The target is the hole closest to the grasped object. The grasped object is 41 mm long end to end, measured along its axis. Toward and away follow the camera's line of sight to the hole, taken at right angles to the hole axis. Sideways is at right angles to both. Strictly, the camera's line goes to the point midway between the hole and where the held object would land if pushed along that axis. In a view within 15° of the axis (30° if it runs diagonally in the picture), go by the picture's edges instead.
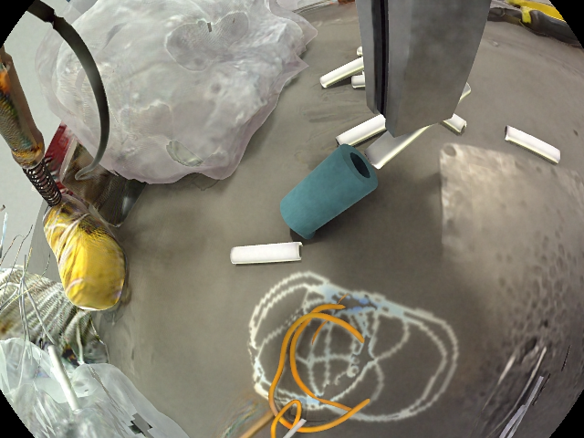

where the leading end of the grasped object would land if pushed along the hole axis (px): (362, 166)
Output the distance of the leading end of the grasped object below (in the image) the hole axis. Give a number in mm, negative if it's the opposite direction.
+0.9
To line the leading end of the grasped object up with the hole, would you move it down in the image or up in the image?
up
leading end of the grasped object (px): (370, 160)
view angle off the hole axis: 69°
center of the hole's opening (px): (360, 165)
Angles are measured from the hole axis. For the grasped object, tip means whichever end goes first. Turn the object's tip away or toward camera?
away
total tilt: 8°
